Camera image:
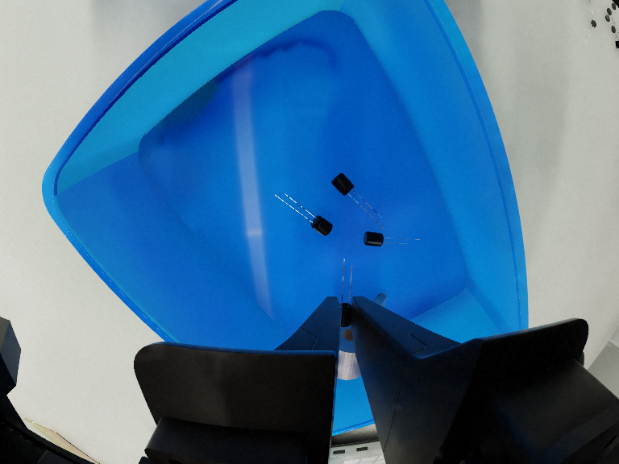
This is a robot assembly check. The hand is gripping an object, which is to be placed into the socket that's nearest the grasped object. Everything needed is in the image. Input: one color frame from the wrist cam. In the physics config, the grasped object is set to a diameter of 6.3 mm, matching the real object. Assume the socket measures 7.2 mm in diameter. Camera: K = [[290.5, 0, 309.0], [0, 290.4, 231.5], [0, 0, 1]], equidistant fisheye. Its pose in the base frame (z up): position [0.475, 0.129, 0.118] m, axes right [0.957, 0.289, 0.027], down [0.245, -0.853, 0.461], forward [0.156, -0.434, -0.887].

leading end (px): (343, 322)
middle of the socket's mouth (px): (350, 334)
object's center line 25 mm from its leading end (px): (348, 269)
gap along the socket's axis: 16.0 mm
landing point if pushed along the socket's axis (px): (340, 348)
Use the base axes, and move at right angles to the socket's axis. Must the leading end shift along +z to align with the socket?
no
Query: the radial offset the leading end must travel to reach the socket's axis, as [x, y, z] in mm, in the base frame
[5.1, 1.5, -7.8]
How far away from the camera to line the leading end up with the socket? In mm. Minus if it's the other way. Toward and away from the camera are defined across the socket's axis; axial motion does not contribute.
+8.7
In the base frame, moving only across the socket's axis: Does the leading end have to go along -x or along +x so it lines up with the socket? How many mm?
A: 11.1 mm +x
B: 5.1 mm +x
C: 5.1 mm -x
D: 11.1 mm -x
B
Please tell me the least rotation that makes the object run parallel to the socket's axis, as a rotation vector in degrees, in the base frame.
[0, 0, 0]
